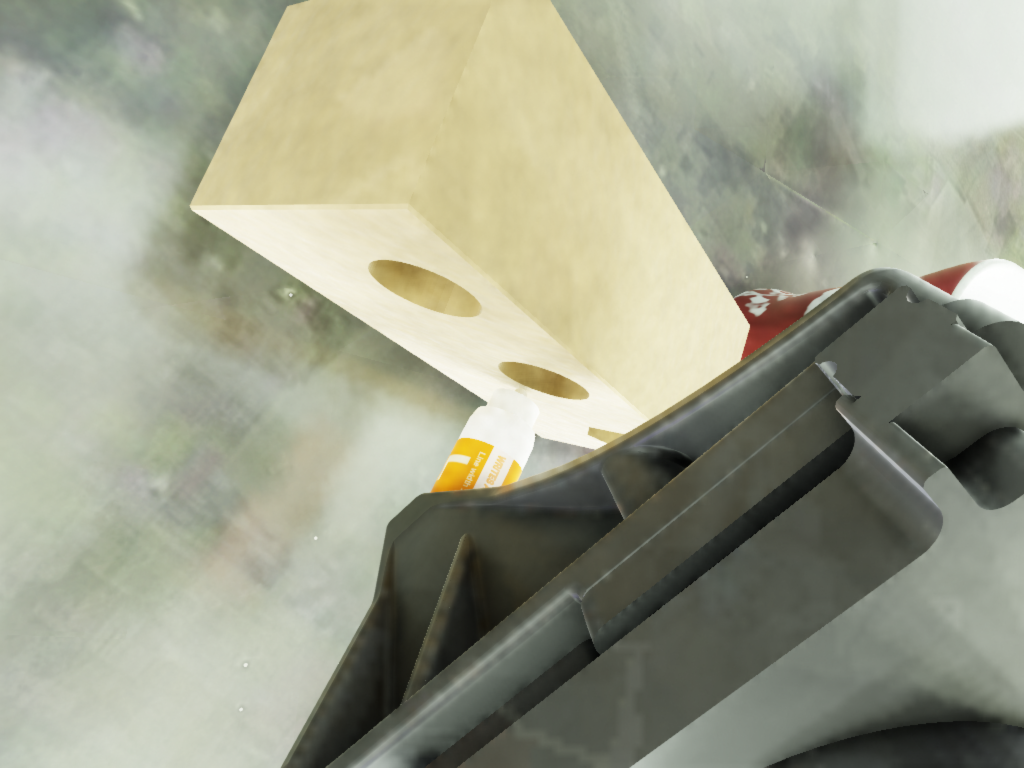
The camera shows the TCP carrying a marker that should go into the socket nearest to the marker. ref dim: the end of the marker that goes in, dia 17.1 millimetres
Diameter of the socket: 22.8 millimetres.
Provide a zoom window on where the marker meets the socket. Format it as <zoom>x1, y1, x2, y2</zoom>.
<zoom>410, 320, 650, 560</zoom>
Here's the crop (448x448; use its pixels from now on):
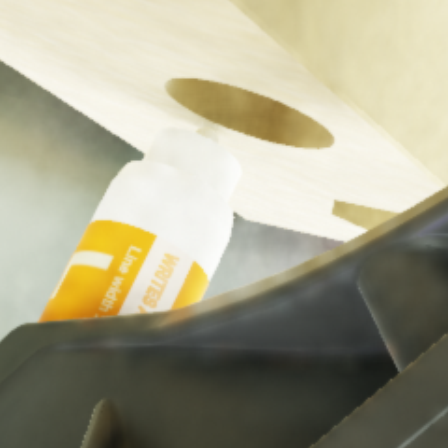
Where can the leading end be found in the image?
(210, 129)
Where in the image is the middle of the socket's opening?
(248, 114)
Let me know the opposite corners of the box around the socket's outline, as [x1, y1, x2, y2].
[164, 77, 334, 149]
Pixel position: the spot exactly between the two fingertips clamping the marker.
(48, 388)
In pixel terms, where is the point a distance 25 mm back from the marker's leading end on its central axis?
(130, 290)
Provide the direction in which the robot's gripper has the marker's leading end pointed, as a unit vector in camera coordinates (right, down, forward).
[0.41, -0.81, 0.42]
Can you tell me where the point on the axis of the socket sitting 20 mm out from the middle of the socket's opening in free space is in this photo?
(197, 262)
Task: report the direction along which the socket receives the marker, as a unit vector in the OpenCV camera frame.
[0.33, -0.92, 0.22]
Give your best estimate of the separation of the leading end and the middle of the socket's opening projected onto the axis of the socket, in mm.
1.3 mm
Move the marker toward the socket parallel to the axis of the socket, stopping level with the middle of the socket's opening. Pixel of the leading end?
(213, 121)
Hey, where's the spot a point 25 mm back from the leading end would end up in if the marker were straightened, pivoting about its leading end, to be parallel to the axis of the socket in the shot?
(148, 307)
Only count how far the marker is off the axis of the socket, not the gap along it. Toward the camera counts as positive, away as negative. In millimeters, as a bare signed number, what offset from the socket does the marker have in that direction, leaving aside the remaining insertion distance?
-9.9
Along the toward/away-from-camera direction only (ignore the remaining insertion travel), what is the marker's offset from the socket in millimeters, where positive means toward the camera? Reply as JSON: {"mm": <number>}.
{"mm": -9.9}
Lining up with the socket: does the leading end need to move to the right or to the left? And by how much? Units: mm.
right, 4.0 mm
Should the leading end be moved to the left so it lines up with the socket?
no
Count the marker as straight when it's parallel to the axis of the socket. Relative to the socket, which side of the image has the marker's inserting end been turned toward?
Right
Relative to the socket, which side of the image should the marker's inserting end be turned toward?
Left
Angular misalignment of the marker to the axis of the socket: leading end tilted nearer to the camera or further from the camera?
further
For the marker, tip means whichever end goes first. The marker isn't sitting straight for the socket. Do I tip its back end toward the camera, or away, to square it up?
Away
